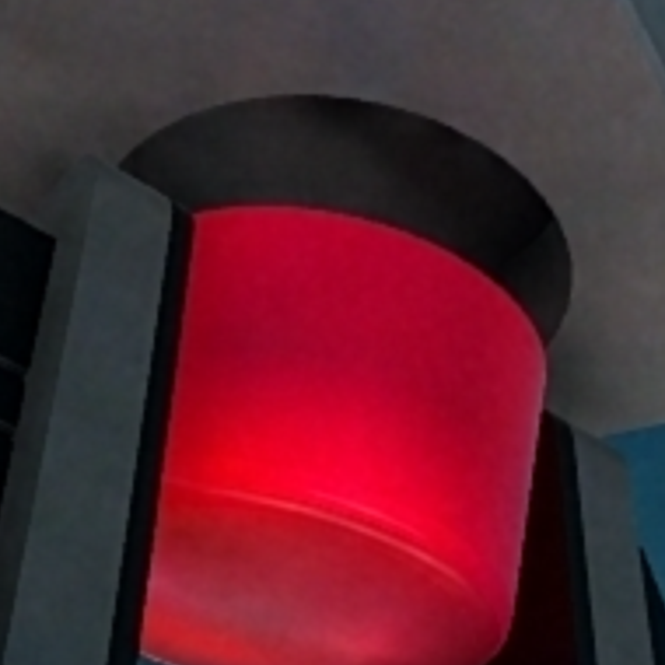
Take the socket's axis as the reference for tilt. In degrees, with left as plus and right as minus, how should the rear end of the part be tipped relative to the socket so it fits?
-3°

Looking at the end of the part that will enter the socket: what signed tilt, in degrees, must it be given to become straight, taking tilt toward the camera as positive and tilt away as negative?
-6°

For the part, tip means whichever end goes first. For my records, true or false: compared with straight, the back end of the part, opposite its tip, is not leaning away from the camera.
False

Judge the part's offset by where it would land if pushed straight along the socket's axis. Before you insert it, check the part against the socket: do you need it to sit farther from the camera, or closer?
Closer

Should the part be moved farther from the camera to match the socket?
No

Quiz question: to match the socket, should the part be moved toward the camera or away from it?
Toward it
